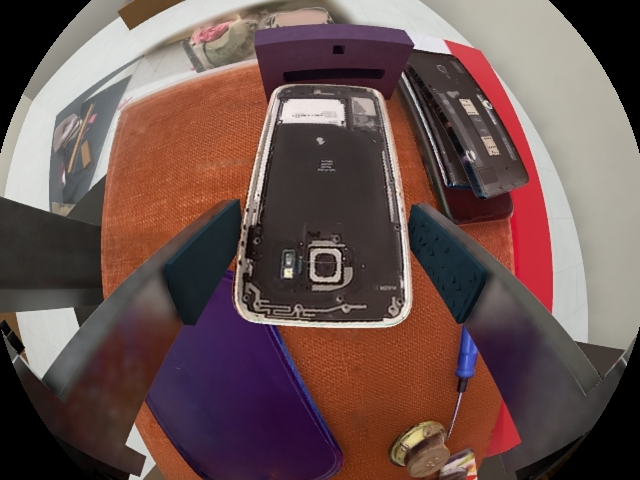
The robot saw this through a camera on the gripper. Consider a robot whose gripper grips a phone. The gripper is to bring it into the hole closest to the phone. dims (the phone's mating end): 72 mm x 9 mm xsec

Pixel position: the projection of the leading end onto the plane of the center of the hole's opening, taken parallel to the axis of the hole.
(324, 74)
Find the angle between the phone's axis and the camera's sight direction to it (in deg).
33.2
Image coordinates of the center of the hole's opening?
(335, 73)
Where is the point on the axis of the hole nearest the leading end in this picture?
(339, 88)
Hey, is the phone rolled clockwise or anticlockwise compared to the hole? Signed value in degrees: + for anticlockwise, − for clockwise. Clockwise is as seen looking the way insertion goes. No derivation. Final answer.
1.1
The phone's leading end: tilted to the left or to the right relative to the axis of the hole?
Right
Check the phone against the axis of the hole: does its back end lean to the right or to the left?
Left
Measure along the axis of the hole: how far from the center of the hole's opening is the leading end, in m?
0.0160 m
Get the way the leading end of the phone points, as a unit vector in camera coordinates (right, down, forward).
[0.03, -0.95, 0.32]
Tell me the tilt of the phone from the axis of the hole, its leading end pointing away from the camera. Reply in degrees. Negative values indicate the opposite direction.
13.8
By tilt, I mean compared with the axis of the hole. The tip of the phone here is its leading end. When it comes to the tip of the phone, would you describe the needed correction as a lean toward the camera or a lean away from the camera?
Toward
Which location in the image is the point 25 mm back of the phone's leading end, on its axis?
(327, 110)
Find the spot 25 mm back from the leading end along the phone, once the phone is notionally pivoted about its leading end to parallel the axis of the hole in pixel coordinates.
(334, 116)
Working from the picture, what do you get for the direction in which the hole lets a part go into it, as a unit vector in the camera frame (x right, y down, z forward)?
[-0.14, -0.98, 0.12]
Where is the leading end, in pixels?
(328, 89)
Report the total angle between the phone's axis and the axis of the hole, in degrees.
15.5
